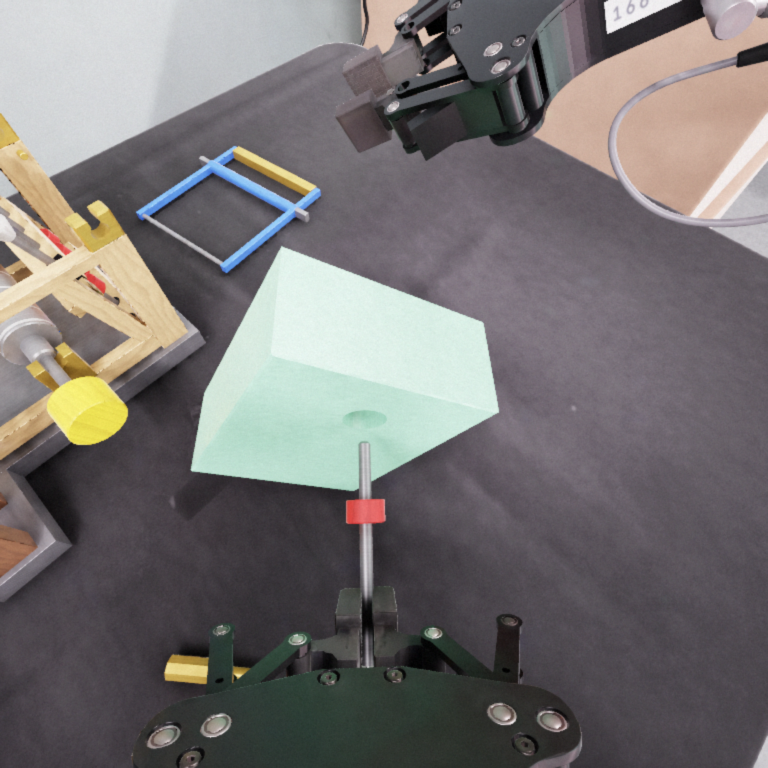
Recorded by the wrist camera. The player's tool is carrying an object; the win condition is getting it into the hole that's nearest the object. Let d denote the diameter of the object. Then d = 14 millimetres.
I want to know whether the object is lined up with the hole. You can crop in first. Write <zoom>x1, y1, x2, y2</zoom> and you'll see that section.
<zoom>230, 350, 460, 580</zoom>
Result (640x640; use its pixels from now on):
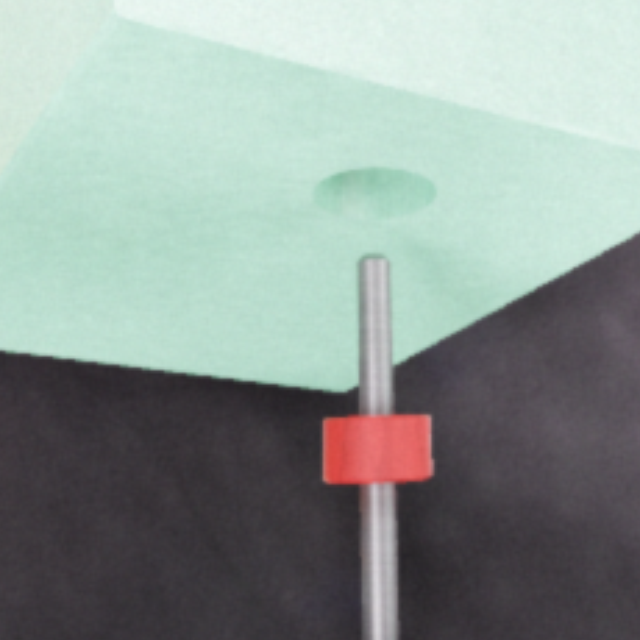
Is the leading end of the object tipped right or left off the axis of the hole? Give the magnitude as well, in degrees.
0.1° left
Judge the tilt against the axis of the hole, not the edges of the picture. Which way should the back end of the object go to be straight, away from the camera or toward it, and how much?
Toward the camera, 14.2 degrees.
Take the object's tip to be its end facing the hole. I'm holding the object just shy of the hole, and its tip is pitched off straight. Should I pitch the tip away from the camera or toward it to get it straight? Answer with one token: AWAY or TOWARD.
AWAY
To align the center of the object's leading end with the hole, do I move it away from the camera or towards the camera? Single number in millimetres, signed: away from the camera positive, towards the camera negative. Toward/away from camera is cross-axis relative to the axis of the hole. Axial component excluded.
-3
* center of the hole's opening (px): (374, 194)
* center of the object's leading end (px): (373, 255)
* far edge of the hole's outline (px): (374, 219)
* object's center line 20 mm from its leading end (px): (376, 408)
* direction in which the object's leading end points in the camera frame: [-0.03, -0.97, 0.25]
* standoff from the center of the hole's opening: 8 mm
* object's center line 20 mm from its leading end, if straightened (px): (376, 403)
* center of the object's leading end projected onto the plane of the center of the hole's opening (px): (372, 202)
